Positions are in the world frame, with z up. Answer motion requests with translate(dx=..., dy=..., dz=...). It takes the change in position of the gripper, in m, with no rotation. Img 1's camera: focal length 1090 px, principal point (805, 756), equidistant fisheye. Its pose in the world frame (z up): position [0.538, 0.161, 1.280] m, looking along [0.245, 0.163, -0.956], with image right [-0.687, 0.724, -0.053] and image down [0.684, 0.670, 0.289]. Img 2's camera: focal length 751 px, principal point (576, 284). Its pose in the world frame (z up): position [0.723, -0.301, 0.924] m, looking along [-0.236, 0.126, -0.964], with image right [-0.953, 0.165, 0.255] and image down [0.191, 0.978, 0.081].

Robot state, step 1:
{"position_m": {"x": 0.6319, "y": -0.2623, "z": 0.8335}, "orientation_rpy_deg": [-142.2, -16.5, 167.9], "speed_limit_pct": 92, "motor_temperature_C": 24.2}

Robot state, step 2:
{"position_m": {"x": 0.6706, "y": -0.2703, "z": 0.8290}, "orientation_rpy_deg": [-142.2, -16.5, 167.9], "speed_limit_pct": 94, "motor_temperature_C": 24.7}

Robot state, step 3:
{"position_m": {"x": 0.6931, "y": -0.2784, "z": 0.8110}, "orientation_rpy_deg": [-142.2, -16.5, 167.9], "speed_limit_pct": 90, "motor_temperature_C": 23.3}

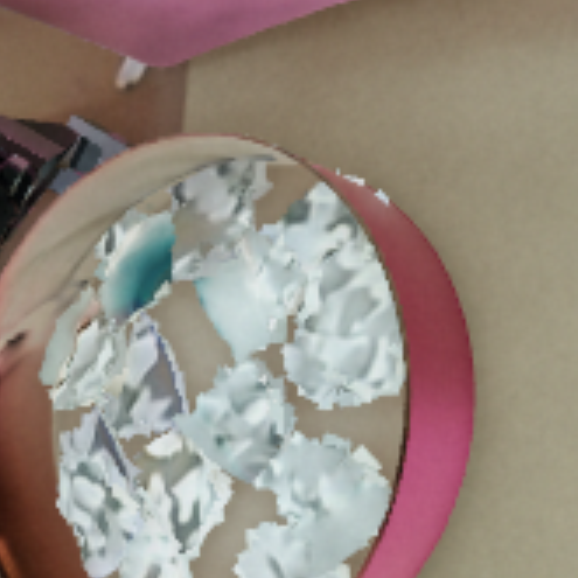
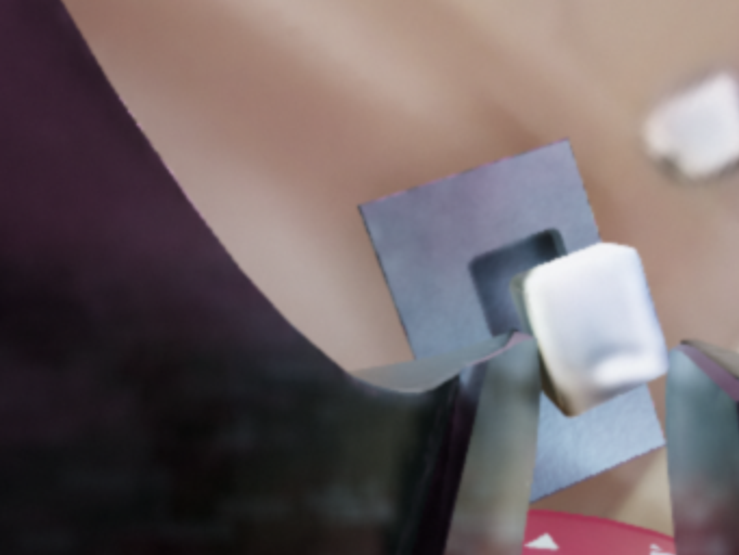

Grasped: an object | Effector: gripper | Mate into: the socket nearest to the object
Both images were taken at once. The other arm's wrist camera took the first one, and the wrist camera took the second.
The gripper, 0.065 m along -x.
translate(dx=-0.0650, dy=0.0000, dz=0.0000)
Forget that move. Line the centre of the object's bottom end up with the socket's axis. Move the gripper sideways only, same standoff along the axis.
translate(dx=0.0030, dy=-0.0023, dz=0.0000)
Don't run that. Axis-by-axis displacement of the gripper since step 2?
{"x": 0.0225, "y": -0.0081, "z": -0.0180}
